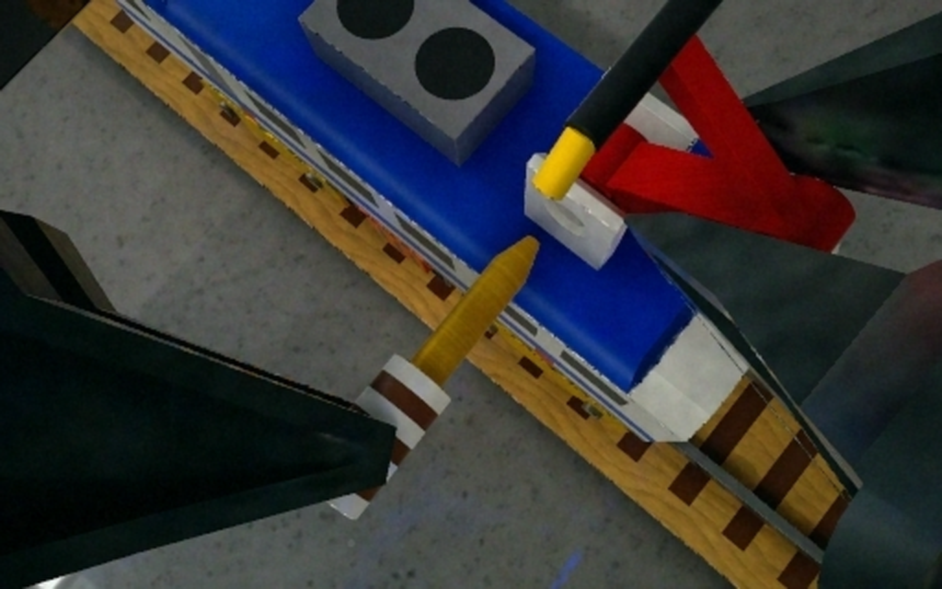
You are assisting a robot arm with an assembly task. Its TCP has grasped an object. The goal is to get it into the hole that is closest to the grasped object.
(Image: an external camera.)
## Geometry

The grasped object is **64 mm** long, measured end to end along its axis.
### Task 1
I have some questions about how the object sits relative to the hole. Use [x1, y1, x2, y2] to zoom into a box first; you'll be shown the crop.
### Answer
[430, 150, 630, 350]
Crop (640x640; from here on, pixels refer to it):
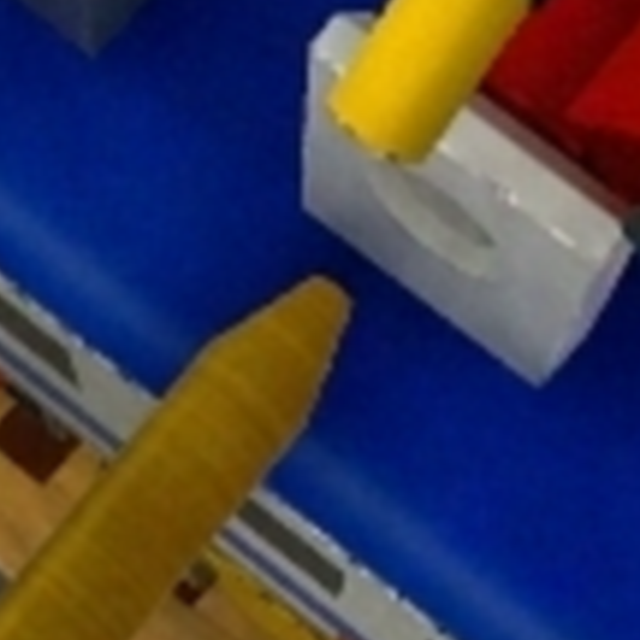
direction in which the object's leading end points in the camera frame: [0.62, -0.75, 0.23]

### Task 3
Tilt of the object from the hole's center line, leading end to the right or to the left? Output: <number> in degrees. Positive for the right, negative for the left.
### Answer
-1

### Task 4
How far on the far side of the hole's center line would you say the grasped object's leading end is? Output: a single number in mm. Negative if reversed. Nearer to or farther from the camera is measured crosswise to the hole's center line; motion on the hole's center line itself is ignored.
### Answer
-1
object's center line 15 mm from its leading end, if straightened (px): (179, 470)
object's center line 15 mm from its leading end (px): (187, 469)

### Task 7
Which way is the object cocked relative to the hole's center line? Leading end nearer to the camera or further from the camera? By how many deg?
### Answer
7 degrees further

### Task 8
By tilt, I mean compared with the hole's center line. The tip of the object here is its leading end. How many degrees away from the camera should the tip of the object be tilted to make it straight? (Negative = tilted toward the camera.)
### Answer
-7°
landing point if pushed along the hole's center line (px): (415, 196)
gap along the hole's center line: 8 mm
